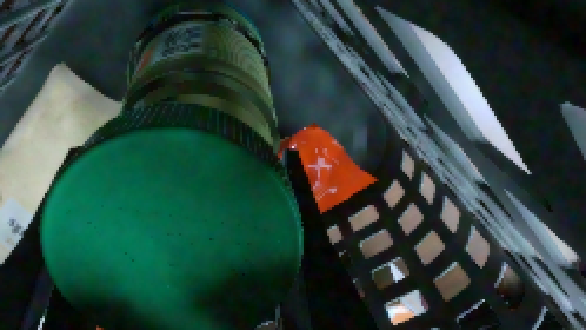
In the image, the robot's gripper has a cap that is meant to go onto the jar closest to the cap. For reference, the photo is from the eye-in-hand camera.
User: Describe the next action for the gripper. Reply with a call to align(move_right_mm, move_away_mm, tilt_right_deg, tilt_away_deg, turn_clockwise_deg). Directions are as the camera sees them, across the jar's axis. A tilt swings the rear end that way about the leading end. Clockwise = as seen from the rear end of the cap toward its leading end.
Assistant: align(3.6, 7.3, 2, 16, 0)
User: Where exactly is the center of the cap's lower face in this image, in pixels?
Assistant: (179, 212)
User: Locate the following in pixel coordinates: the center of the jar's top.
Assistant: (195, 165)
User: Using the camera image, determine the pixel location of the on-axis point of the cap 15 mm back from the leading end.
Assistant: (173, 241)
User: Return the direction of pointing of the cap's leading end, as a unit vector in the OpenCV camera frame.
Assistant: [0.00, -0.37, 0.93]
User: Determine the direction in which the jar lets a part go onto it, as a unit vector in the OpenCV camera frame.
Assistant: [0.00, -0.61, 0.79]
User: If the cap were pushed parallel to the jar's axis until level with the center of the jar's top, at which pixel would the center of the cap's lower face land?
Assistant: (187, 148)
